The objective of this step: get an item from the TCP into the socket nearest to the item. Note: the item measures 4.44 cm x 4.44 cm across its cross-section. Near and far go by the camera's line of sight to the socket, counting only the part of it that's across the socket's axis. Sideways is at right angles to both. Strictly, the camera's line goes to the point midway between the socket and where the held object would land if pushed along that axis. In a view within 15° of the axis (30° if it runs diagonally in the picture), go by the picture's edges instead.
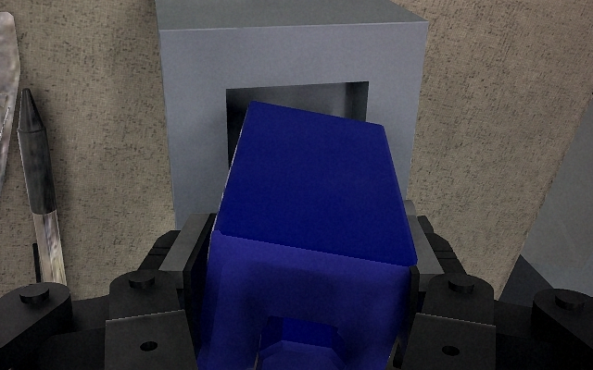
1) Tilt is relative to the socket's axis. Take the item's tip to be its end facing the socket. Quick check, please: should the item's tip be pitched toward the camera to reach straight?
Yes
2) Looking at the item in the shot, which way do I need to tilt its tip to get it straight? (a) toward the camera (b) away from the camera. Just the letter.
a
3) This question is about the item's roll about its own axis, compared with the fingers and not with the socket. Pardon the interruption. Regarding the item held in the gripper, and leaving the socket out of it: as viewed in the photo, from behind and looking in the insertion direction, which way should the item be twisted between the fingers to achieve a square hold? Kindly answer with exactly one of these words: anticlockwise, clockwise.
anticlockwise
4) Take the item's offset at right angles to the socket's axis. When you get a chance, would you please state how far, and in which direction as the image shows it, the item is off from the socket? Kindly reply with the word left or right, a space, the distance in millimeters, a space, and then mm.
left 1 mm
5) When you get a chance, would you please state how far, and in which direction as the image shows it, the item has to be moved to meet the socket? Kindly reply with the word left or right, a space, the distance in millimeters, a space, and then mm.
right 1 mm
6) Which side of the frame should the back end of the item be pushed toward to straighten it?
Right
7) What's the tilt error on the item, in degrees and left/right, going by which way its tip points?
14° right
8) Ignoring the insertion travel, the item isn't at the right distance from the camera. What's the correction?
Bring it closer to the camera.
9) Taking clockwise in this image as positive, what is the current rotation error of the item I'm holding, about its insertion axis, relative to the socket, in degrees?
+9°
